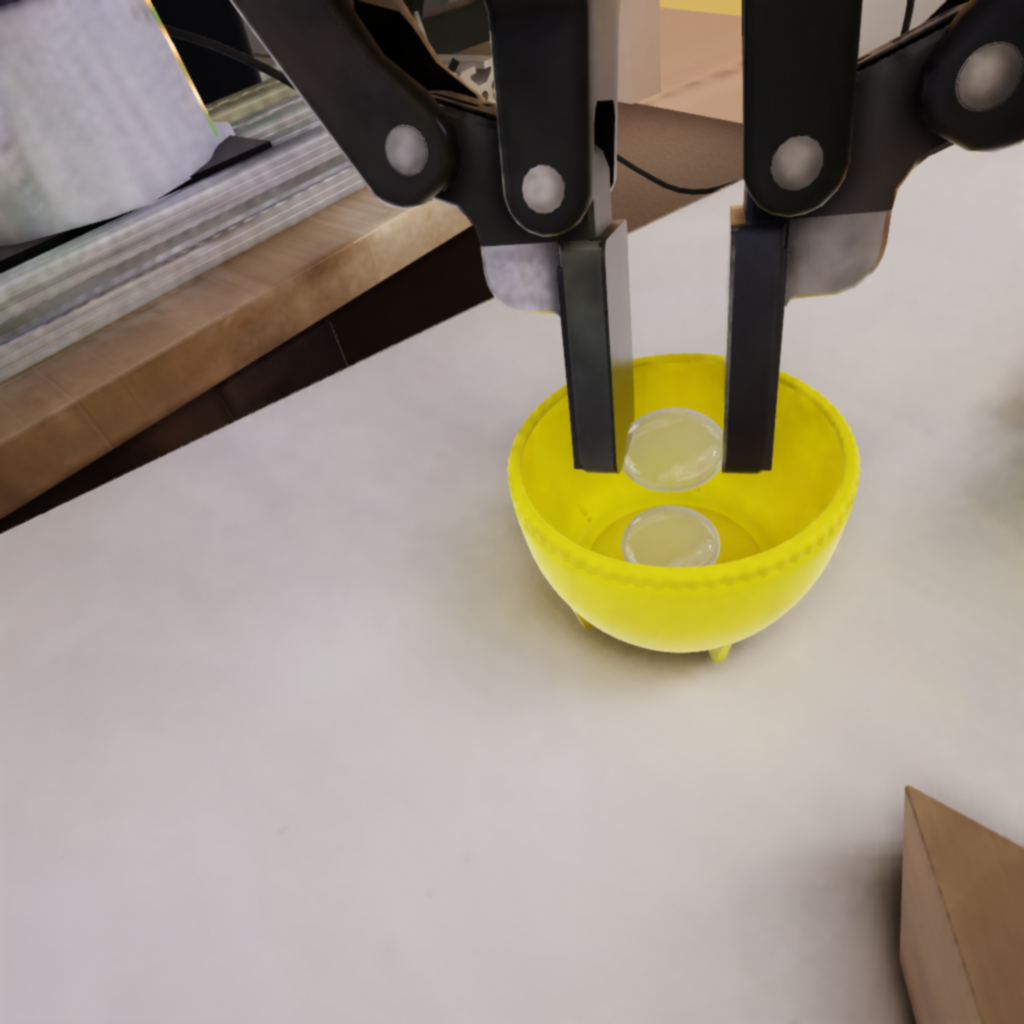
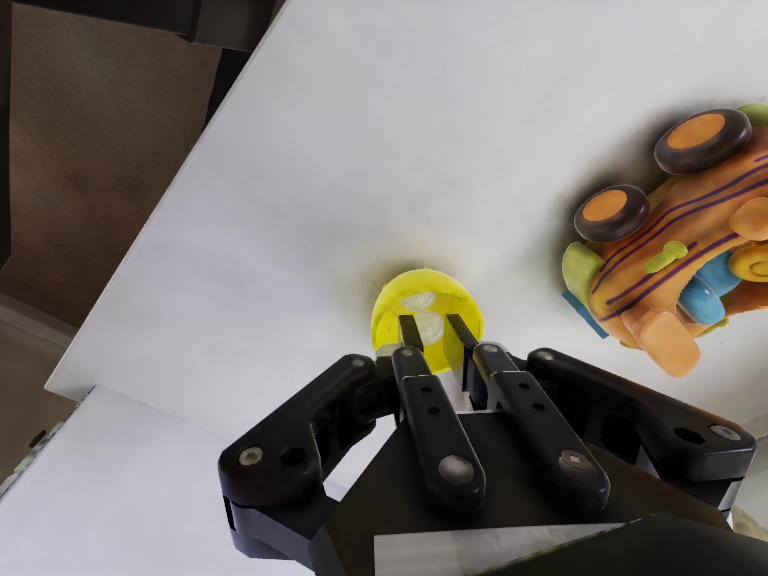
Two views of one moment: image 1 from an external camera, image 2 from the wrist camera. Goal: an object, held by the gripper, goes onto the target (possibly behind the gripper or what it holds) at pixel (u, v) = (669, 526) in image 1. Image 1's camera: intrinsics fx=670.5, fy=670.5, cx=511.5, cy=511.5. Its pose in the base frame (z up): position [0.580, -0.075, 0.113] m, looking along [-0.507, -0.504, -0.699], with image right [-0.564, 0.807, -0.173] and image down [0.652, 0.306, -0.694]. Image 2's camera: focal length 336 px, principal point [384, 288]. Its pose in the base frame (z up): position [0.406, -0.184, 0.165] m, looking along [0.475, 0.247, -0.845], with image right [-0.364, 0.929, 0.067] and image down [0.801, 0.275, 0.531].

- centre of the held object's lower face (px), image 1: [671, 459]
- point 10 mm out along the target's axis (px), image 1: [669, 491]
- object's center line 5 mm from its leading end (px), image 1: [670, 438]
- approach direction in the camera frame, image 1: [0.17, 0.69, 0.70]
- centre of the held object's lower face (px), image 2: [425, 325]
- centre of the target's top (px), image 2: [418, 301]
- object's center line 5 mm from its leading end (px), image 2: [427, 331]
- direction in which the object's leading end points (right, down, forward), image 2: [-0.06, -0.51, 0.86]
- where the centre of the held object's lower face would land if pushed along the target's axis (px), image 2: [419, 303]
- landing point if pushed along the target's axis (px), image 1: [671, 532]
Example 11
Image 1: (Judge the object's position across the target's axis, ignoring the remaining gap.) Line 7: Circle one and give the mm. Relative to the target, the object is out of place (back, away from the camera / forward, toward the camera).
Forward, toward the camera, 2 mm
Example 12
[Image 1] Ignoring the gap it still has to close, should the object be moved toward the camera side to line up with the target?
No
